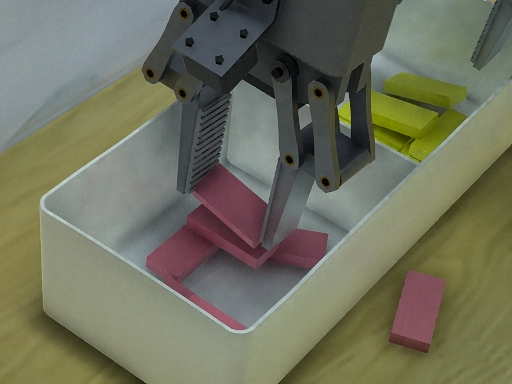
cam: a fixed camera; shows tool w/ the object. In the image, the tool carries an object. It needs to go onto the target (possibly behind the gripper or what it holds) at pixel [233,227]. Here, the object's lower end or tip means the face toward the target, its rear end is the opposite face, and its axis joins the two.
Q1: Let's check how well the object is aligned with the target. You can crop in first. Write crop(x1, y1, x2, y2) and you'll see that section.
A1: crop(140, 110, 320, 290)
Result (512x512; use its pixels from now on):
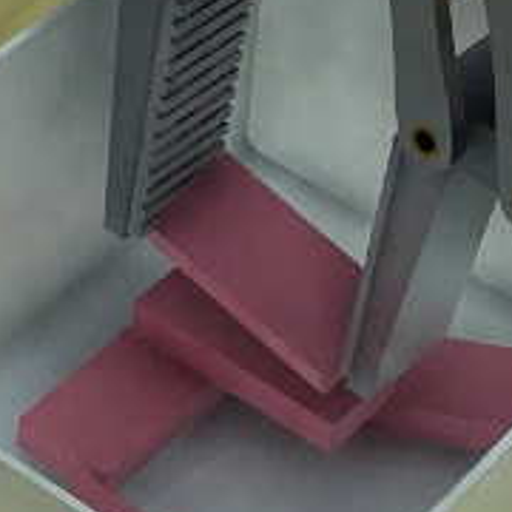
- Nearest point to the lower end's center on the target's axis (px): (273, 280)
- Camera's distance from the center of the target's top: 62.4 cm

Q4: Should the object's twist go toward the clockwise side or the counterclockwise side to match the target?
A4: counterclockwise

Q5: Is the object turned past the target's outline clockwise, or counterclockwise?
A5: clockwise
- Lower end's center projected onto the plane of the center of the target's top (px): (268, 334)
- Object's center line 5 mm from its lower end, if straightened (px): (278, 261)
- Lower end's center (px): (275, 281)

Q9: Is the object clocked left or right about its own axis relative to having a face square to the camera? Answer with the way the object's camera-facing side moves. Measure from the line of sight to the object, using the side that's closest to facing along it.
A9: Right

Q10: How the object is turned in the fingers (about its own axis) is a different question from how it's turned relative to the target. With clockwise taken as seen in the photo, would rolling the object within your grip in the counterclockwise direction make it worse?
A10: No

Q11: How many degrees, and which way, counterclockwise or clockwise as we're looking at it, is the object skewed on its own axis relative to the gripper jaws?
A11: 7.7 degrees clockwise

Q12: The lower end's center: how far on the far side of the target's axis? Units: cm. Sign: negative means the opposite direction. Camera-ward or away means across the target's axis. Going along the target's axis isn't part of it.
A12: 0.0
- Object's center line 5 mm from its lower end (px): (273, 267)
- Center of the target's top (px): (266, 333)
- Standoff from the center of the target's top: 1.3 cm

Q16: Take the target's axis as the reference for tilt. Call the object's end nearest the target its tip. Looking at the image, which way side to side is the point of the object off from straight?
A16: Right

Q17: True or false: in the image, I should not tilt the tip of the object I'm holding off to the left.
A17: False
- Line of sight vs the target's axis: 45.2°
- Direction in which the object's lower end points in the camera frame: [0.08, 0.52, 0.85]

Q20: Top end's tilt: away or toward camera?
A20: toward

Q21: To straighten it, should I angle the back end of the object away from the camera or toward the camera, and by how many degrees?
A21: Away from the camera, 16.0 degrees
